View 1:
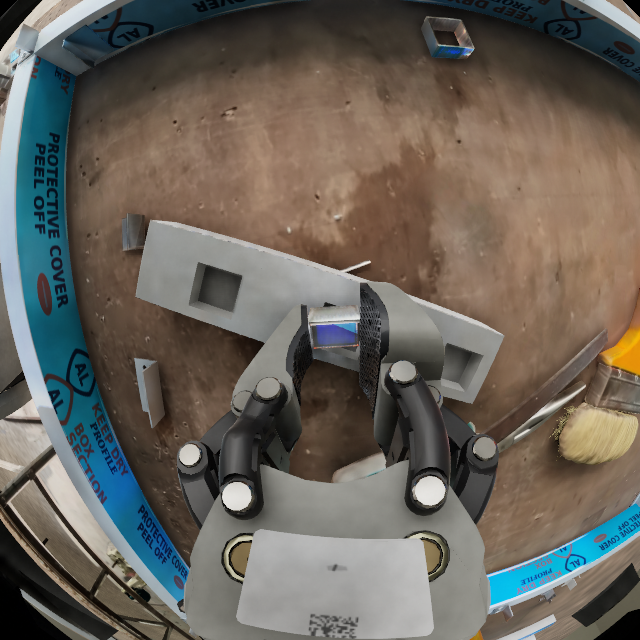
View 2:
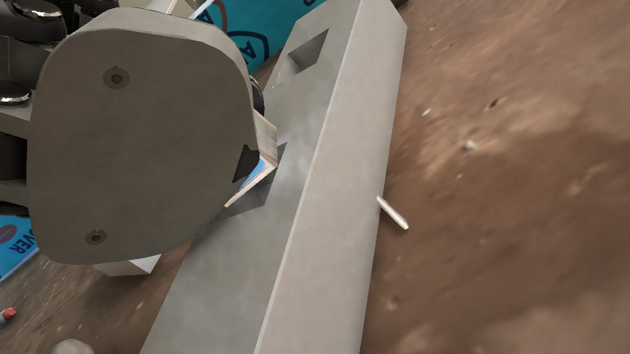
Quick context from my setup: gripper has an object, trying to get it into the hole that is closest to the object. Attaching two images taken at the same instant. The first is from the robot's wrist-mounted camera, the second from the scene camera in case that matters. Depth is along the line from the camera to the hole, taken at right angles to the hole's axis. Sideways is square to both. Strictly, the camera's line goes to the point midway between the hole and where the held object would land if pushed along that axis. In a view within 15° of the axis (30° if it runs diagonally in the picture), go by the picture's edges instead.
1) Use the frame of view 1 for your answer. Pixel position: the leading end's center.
(335, 326)
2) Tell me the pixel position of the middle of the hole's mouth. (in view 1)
(341, 332)
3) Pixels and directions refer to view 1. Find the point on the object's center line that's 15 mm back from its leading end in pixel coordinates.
(335, 338)
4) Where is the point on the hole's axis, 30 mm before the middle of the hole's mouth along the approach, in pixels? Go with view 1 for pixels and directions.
(344, 354)
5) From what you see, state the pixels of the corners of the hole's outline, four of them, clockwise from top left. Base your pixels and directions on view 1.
(324, 301), (373, 317), (357, 360), (310, 345)
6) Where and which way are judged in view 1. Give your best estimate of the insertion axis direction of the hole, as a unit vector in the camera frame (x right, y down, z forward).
[0.03, -0.24, 0.97]
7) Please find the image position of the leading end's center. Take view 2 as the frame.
(252, 166)
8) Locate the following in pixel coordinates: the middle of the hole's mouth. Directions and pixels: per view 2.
(249, 182)
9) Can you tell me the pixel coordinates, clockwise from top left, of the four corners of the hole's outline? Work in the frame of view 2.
(237, 164), (287, 141), (264, 205), (209, 224)
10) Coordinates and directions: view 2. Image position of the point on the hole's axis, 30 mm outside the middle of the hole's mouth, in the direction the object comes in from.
(167, 110)
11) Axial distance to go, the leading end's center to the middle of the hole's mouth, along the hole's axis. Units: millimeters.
2 mm
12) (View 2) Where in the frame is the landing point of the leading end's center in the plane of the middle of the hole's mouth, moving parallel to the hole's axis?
(257, 170)
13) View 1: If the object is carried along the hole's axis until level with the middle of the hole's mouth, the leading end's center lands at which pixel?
(335, 325)
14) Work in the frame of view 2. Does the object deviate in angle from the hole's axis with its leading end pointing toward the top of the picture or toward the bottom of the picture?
Up
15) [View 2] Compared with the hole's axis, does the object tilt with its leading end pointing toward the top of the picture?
Yes
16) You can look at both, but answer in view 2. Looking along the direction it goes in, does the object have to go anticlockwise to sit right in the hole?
No
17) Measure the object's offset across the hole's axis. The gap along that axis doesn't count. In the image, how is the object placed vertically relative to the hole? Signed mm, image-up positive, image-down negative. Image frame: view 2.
+4 mm
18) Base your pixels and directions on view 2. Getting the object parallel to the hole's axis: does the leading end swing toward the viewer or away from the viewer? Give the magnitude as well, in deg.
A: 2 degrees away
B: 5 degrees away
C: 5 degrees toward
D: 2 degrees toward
A
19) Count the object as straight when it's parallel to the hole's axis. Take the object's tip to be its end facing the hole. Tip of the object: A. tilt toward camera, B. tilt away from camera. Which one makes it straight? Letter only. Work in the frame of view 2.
B
